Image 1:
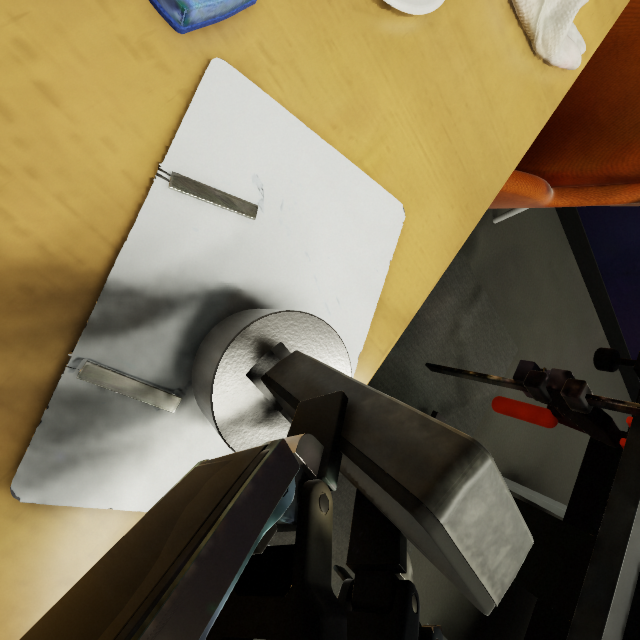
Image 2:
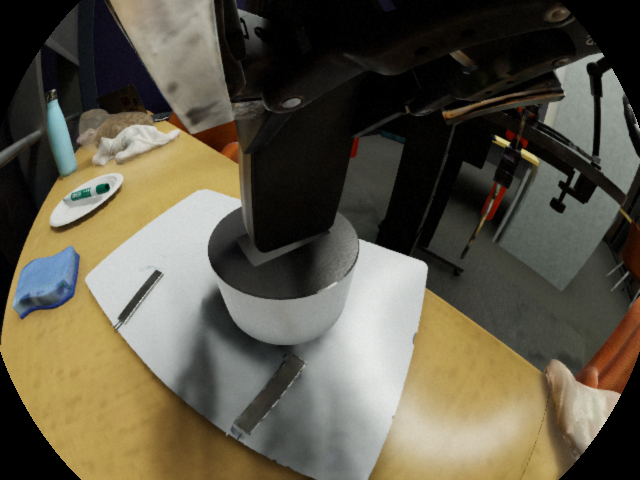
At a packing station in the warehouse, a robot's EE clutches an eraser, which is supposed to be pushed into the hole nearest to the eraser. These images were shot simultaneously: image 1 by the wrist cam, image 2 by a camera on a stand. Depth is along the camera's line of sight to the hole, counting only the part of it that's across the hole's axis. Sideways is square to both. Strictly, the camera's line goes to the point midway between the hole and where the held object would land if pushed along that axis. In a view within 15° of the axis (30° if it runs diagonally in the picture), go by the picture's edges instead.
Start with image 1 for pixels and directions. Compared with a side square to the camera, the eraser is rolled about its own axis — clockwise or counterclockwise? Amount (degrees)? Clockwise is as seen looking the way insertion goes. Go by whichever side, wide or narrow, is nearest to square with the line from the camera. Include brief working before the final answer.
Across its leading end, its midline runs from x=281, y=406 to x=313, y=377
Square to the camera, that would run from x=284, y=409 to x=310, y=374
So it's rolled about 14° clockwise
Final answer: clockwise, 14°

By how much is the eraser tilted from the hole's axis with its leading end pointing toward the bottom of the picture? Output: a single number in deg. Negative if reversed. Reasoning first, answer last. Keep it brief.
Leading end at x=297, y=391
50 mm back along its center line: x=339, y=423
If it were straight, that would be at x=345, y=415
The difference has a component of 9.9 px toward the bottom of the picture
At about 2.14 px/mm, that's 9.9 / 2.14 = 4.6 mm
Its tail end leans asin(4.6 / 50) = 5° that way, so its leading end points toward the top of the picture
Final answer: -5

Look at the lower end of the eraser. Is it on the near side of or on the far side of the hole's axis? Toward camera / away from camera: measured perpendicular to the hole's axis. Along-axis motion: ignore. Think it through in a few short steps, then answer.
Image 1: leading end at x=297, y=391, hole at x=290, y=387
Image 2: leading end at x=288, y=228, hole at x=283, y=235
Let g be the gap along the axis, d the offset away from image 1's camera, and s the offset downward in image 1
s ≈ 0.1 mm
In image 1 it looks 5.2 mm out along the axis: 0.49 g + 0.87 d = 5.2
In image 2 it looks 3.8 mm out along the axis: 0.77 g + 0.48 d - 0.42 s = 3.8
Solving: g = 1.9 mm, d = 4.9 mm
Final answer: far side

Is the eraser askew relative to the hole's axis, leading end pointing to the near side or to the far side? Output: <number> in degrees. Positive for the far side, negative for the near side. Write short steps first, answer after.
Leading end at x=297, y=391
50 mm back along its center line: x=339, y=423
If it were straight, that would be at x=345, y=415
The difference has a component of 1.6 px to the near side
At about 1.62 px/mm, that's 1.6 / 1.62 = 1.0 mm
Its tail end leans asin(1.0 / 50) = 1° that way, so its leading end points to the far side
Final answer: +1

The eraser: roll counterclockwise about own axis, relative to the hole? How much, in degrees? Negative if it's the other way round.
-4

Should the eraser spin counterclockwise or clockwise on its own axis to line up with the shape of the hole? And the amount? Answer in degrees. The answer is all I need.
counterclockwise, 4°

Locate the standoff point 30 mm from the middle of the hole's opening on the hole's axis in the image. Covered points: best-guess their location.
x=315, y=400

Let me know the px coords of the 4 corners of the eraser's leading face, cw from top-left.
x=259, y=378, x=293, y=349, x=331, y=403, x=301, y=432

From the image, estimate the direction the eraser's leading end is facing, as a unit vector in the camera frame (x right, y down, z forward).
[-0.46, -0.12, 0.88]

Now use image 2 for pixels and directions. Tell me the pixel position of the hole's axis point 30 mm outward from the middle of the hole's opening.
x=282, y=192

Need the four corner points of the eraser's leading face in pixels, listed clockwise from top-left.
x=245, y=226, x=308, y=208, x=329, y=231, x=262, y=255

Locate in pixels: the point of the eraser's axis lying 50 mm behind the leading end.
x=294, y=154

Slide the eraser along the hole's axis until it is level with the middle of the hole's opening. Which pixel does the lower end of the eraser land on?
x=288, y=231

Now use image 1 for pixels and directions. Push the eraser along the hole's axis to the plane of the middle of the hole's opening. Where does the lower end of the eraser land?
x=296, y=391

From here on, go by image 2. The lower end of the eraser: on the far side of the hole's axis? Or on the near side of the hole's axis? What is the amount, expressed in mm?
far side, 3.6 mm

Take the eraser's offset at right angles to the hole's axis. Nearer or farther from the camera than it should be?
farther
